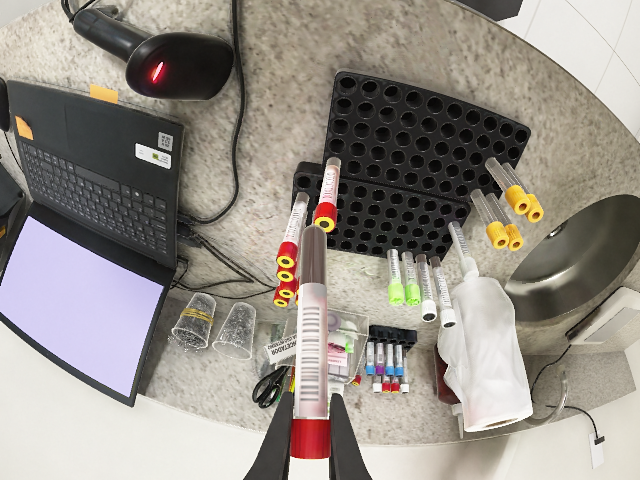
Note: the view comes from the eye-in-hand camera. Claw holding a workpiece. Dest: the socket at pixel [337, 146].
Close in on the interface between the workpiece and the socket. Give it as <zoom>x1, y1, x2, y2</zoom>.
<zoom>190, 90, 410, 310</zoom>
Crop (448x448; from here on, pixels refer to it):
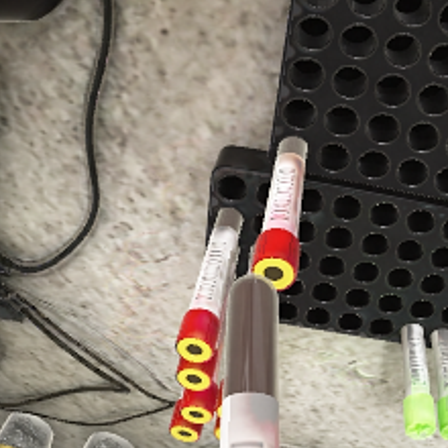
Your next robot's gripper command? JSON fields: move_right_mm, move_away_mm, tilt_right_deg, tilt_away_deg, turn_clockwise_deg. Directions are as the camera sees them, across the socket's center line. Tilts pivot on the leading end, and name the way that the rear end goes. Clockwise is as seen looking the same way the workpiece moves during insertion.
{"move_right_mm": 5.8, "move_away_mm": 4.2, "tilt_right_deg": -7, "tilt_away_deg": -10, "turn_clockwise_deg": 0}
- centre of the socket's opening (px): (299, 114)
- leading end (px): (253, 279)
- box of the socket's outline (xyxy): [283, 99, 315, 128]
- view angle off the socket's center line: 24 deg
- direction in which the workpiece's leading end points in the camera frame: [0.01, -0.81, 0.59]
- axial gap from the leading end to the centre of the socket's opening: 114.3 mm
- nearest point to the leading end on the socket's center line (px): (273, 295)
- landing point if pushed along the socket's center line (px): (287, 102)
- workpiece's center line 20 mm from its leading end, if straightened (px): (242, 336)
